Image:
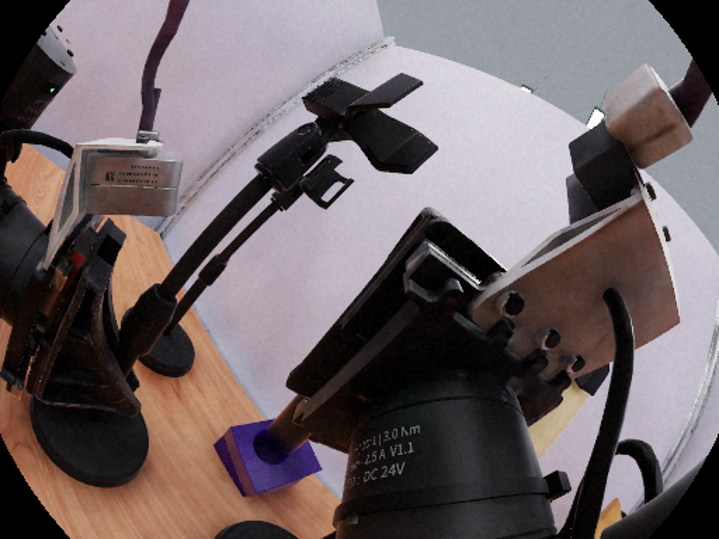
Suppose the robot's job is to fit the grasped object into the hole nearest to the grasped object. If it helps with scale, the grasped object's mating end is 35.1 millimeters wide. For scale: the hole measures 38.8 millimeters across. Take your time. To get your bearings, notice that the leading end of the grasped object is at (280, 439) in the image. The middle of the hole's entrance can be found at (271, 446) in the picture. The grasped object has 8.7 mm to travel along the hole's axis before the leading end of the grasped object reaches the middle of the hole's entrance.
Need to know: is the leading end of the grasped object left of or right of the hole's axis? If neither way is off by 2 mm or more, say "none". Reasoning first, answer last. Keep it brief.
Leading end at (280, 439), hole at (271, 446)
Gap along the axis ≈ 8.7 mm
Pushed straight in, it lands at (277, 441)
Its miss has a component of 4.8 px right
Scale that way ≈ 0.97 px/mm
Offset = 4.8 / 0.97 = 4.9 mm
=> Right

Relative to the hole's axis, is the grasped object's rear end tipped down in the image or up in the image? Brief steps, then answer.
Leading end at (280, 439)
20 mm back along its center line: (288, 431)
If it were straight, that would be at (288, 434)
The difference has a component of 2.8 px up in the image
At about 0.93 px/mm, that's 2.8 / 0.93 = 3.0 mm
Its rear end leans asin(3.0 / 20) = 9° that way, so its leading end points down in the image
=> Up

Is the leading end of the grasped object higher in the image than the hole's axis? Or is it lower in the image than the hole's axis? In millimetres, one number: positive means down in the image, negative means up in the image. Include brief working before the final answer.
Leading end at (280, 439), hole at (271, 446)
Gap along the axis ≈ 8.7 mm
Pushed straight in, it lands at (277, 441)
Its miss has a component of 6.6 px up in the image
Scale that way ≈ 0.88 px/mm
Offset = 6.6 / 0.88 = 7.5 mm
=> -7.5
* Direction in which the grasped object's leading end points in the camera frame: [-0.57, 0.76, 0.31]
